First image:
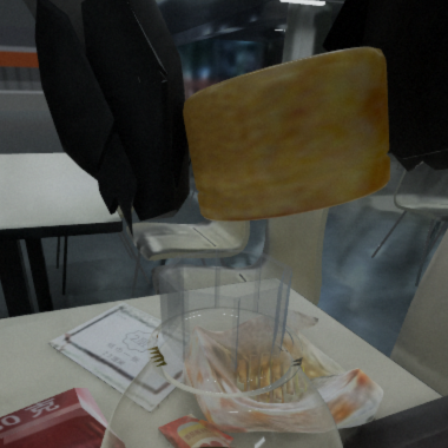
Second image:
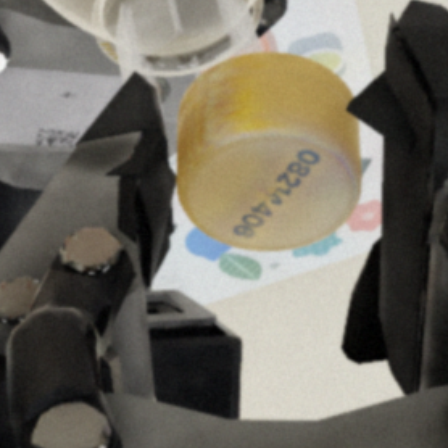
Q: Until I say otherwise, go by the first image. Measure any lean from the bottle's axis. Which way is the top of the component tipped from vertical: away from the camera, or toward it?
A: away
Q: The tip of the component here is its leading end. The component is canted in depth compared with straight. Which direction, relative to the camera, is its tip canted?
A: Toward the camera
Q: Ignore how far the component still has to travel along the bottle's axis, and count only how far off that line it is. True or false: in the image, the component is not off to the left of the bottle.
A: True
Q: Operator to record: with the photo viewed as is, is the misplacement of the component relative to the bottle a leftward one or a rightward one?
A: Rightward
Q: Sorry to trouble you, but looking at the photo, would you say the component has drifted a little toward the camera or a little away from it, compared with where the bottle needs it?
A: away
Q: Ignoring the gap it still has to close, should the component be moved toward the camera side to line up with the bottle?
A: Yes
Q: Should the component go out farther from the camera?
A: No
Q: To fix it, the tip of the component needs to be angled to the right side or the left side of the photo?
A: It needs to be angled to the left side.
